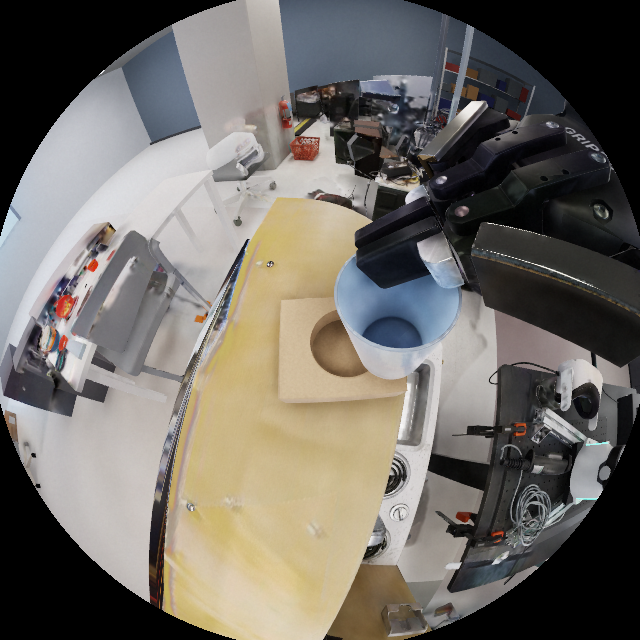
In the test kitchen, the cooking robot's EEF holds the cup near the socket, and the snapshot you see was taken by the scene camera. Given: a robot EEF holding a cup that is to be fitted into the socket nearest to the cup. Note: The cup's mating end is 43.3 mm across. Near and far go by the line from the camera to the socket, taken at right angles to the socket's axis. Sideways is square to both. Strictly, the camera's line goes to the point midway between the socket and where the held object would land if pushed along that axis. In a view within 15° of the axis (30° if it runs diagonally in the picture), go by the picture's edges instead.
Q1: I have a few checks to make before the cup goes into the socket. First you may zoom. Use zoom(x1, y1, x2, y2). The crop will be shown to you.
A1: zoom(290, 220, 510, 440)
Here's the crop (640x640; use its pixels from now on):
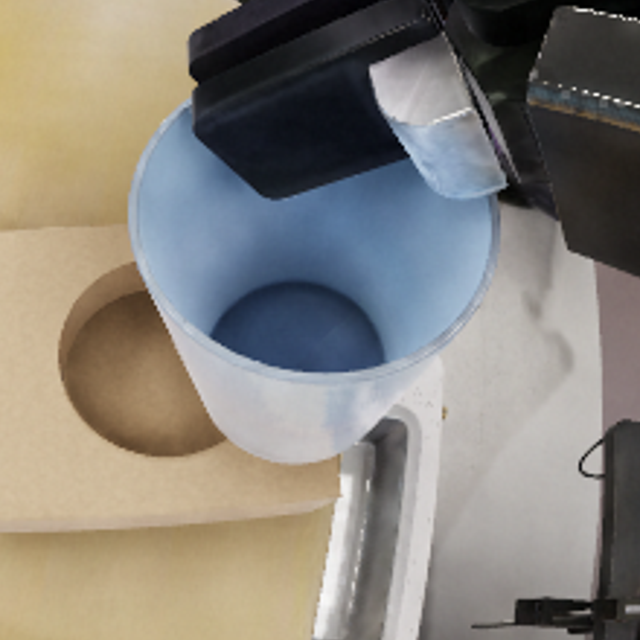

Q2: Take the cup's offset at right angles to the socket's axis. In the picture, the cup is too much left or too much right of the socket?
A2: Too much right

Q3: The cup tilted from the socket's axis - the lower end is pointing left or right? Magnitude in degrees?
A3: Right, 10°

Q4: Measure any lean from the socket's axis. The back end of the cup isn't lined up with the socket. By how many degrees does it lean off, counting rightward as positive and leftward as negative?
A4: -10°
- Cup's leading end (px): (294, 368)
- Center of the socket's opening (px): (165, 352)
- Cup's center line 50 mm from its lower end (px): (310, 254)
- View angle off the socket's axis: 21°
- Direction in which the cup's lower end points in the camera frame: [0.24, 0.43, 0.87]
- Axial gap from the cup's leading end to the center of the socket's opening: 4.0 mm
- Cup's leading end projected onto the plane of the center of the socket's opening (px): (290, 374)
